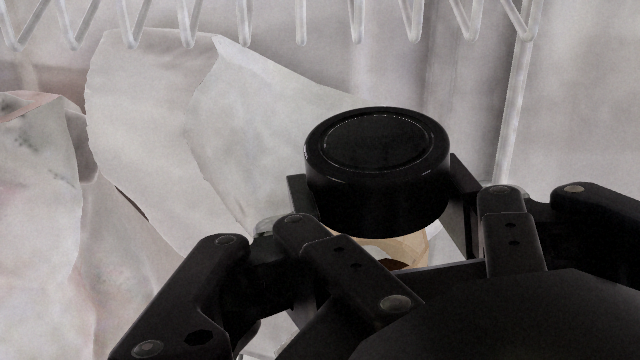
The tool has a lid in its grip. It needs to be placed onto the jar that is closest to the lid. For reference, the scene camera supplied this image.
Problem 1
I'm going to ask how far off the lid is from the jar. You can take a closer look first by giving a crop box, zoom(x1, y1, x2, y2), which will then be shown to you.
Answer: zoom(220, 30, 530, 340)
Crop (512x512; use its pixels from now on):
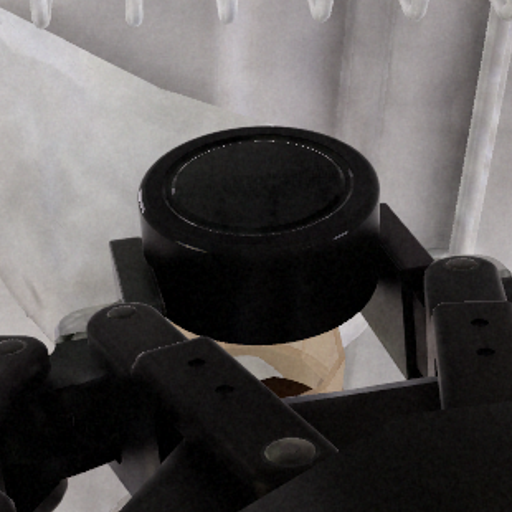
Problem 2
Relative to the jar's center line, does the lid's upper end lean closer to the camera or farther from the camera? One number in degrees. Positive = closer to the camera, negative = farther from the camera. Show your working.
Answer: Bottom at (261, 273)
20 mm back along its center line: (257, 183)
If it were straight, that would be at (265, 186)
The difference has a component of 2.8 px farther from the camera
At about 3.12 px/mm, that's 2.8 / 3.12 = 0.9 mm
Its upper end leans asin(0.9 / 20) = 3° that way, so its bottom points closer to the camera
Answer: -3
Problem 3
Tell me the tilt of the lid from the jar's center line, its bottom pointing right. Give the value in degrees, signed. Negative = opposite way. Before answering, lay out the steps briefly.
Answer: Bottom at (261, 273)
20 mm back along its center line: (257, 183)
If it were straight, that would be at (265, 186)
The difference has a component of 8.7 px left
At about 5.55 px/mm, that's 8.7 / 5.55 = 1.6 mm
Its upper end leans asin(1.6 / 20) = 5° that way, so its bottom points right
Answer: 5
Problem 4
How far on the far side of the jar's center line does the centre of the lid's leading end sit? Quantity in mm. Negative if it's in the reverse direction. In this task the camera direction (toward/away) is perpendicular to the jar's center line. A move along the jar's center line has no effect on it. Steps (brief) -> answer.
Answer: Bottom at (261, 273), jar at (253, 344)
Gap along the axis ≈ 24.6 mm
Pushed straight on, it lands at (256, 367)
Its miss has a component of 23.5 px closer to the camera
Scale that way ≈ 3.3 px/mm
Offset = 23.5 / 3.3 = 7.1 mm
Answer: -7.1
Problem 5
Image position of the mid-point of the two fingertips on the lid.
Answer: (251, 269)
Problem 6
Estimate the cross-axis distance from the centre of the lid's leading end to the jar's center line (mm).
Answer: 7.2
